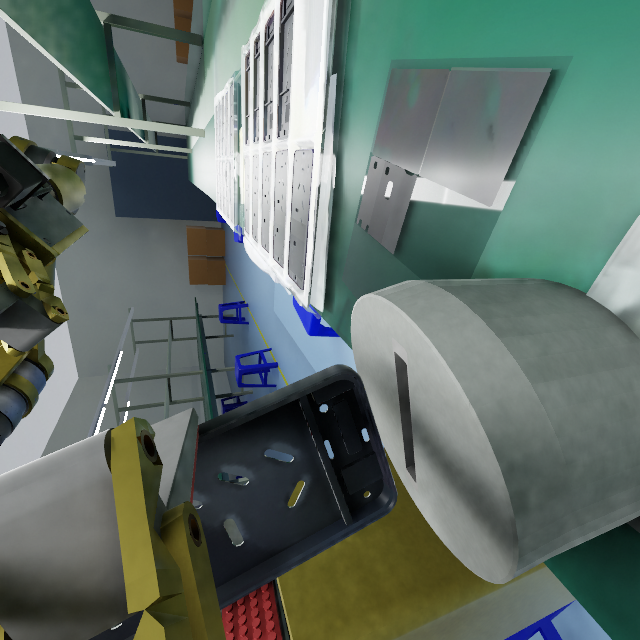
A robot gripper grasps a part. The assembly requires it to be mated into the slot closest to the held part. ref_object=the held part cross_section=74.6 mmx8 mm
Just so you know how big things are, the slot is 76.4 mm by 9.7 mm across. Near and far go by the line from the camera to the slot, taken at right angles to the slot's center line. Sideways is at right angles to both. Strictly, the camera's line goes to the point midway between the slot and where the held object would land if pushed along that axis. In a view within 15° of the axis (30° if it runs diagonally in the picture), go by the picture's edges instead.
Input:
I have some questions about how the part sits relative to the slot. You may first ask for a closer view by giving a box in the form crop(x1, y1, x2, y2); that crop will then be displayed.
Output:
crop(130, 220, 470, 560)
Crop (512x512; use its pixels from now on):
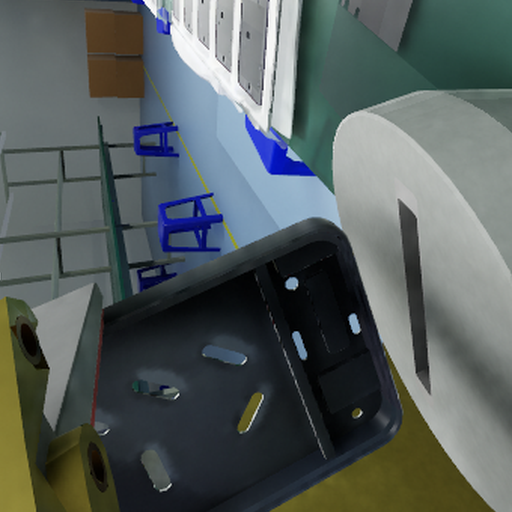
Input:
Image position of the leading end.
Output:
(373, 323)
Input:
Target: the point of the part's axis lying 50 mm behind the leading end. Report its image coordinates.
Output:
(210, 406)
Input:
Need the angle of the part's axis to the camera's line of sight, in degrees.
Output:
77 deg
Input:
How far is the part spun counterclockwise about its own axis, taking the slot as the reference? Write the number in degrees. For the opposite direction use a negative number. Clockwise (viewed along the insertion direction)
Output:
15
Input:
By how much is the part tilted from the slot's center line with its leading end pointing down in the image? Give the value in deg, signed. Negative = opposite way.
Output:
-4
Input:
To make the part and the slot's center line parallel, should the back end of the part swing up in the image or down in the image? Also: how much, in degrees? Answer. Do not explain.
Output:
Up, 4 deg
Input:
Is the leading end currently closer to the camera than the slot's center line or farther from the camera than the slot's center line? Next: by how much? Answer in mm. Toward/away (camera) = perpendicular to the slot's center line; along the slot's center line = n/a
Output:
Closer, 1.8 mm
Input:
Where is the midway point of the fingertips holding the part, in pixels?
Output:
(122, 424)
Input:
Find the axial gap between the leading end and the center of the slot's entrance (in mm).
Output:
14.4 mm
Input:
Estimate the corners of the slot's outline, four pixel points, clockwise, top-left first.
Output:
(397, 196), (416, 216), (431, 398), (415, 374)
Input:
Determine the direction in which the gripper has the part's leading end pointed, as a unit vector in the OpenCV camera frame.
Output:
[0.90, -0.37, 0.22]
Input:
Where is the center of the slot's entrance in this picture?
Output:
(416, 307)
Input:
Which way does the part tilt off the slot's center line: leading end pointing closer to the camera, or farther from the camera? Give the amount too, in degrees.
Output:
Farther, 1 deg
